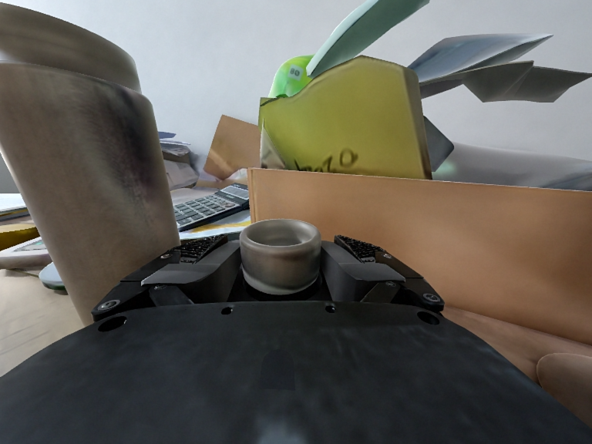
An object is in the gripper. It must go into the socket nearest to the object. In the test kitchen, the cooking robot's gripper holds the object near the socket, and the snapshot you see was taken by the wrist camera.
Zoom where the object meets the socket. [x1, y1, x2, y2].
[210, 200, 340, 330]
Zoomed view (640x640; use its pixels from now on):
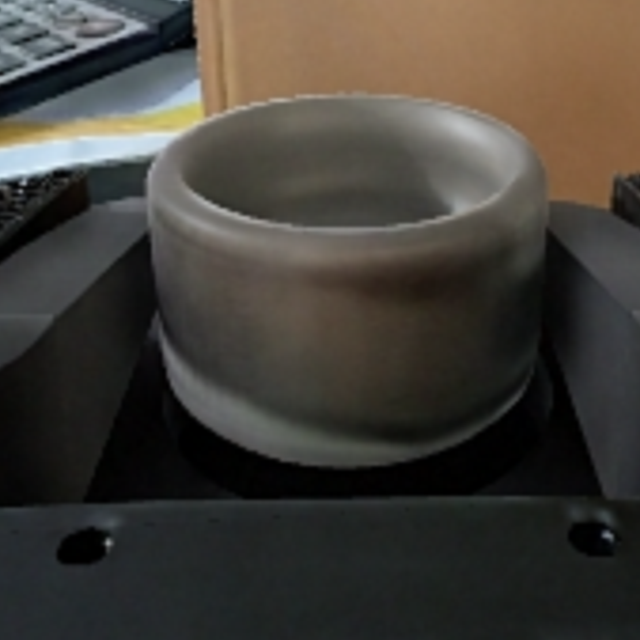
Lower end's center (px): (354, 349)
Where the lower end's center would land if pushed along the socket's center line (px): (354, 357)
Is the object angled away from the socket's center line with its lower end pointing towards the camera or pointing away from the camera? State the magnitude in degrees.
0 degrees
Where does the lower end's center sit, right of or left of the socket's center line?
Left
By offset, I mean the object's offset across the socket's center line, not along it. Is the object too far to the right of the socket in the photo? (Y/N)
N
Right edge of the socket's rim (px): (549, 368)
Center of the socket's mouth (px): (360, 374)
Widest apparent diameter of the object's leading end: 354 px
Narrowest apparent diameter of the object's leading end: 210 px
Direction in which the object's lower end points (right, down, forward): [-0.02, 0.94, 0.33]
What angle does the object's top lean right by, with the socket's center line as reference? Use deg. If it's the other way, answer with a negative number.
0
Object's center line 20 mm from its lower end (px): (353, 244)
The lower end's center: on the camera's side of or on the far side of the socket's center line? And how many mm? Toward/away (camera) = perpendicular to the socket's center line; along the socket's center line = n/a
4.9 mm to the far side
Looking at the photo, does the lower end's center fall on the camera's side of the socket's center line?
No
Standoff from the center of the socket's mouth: 1.5 mm
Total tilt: 0 degrees
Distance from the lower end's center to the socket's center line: 5.0 mm
